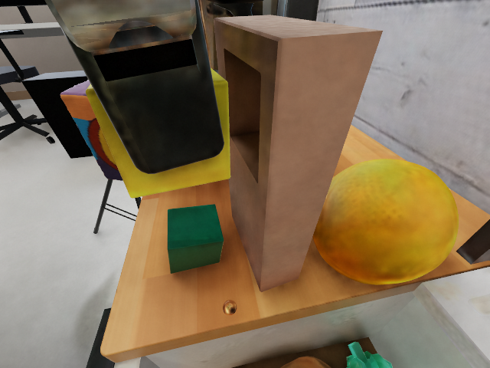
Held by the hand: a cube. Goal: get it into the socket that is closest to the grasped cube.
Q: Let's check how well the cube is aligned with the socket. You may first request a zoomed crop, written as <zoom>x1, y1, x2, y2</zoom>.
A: <zoom>70, 20, 330, 280</zoom>
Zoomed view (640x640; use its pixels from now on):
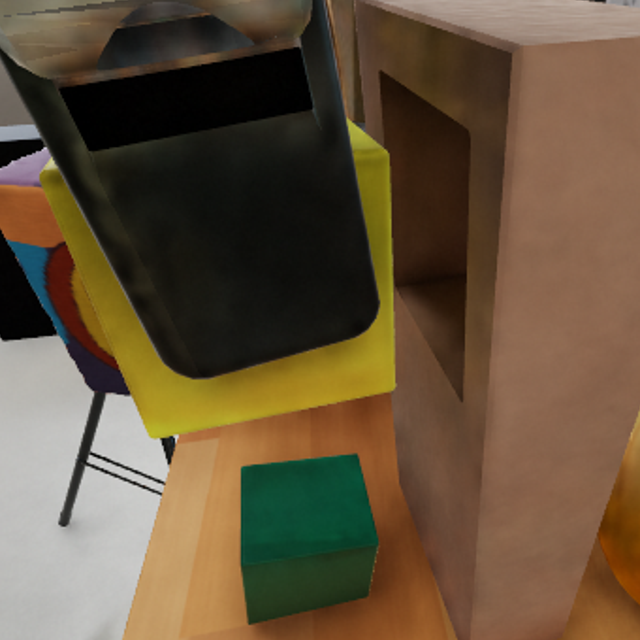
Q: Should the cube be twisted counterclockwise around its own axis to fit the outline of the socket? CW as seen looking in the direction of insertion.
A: No
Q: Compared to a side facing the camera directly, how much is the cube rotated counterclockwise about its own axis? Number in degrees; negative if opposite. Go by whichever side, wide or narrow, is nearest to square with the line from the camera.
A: -22
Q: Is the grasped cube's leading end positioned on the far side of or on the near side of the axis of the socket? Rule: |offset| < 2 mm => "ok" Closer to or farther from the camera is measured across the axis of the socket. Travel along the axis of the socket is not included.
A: ok
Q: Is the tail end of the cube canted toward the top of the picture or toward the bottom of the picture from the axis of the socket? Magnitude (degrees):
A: 2° up
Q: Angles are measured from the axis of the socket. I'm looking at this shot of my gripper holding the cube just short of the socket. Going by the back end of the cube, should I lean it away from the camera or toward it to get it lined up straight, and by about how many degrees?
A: Away from the camera, 3°
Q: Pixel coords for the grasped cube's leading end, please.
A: (361, 242)
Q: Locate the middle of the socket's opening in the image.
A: (420, 234)
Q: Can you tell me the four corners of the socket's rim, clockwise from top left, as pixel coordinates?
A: (378, 68), (471, 131), (463, 405), (394, 286)
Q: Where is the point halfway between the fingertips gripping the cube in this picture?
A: (255, 278)
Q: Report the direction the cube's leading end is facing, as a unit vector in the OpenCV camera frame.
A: [0.94, -0.20, 0.29]
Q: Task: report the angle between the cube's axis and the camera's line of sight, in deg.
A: 78
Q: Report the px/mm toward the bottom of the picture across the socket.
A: 7.7
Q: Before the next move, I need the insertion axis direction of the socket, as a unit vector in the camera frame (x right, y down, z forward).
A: [0.95, -0.23, 0.23]
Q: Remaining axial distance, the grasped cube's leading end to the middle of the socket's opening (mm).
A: 8 mm
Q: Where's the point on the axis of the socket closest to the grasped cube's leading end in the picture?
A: (362, 244)
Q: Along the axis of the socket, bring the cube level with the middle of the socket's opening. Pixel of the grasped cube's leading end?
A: (419, 233)
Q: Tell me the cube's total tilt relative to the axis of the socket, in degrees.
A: 4
